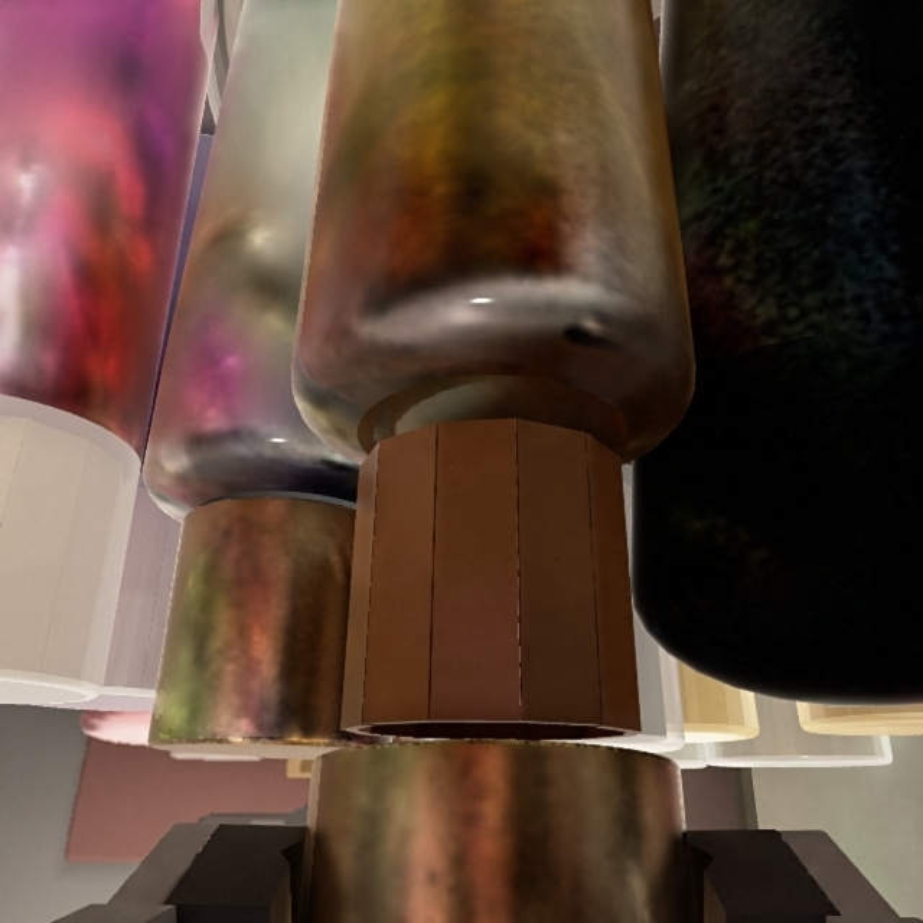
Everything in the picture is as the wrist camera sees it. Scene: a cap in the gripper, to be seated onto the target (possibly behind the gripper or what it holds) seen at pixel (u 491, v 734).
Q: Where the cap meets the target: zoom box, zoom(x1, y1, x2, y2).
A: zoom(160, 403, 680, 923)
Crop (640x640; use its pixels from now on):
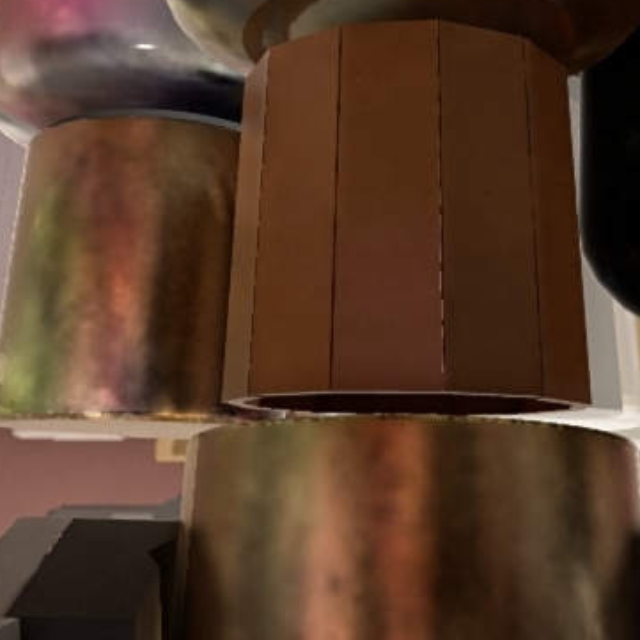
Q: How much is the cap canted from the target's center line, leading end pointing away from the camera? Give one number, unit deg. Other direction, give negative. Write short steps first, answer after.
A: Leading end at (411, 447)
10 mm back along its center line: (411, 572)
If it were straight, that would be at (412, 572)
The difference has a component of 1.0 px towards the camera
At about 1.12 px/mm, that's 1.0 / 1.12 = 0.9 mm
Its back end leans asin(0.9 / 10) = 5° that way, so its leading end points away from the camera
Final answer: 5
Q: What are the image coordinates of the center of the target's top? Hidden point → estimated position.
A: (407, 407)
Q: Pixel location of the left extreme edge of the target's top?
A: (225, 407)
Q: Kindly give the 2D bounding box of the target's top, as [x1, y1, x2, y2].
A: [224, 393, 590, 417]
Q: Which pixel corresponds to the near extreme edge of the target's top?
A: (407, 393)
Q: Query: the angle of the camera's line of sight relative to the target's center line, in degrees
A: 86
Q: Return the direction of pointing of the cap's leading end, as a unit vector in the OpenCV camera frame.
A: [0.02, -0.88, 0.48]
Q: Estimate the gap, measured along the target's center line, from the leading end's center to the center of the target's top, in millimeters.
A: 3.5
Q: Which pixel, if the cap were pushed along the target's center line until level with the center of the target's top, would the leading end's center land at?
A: (410, 406)
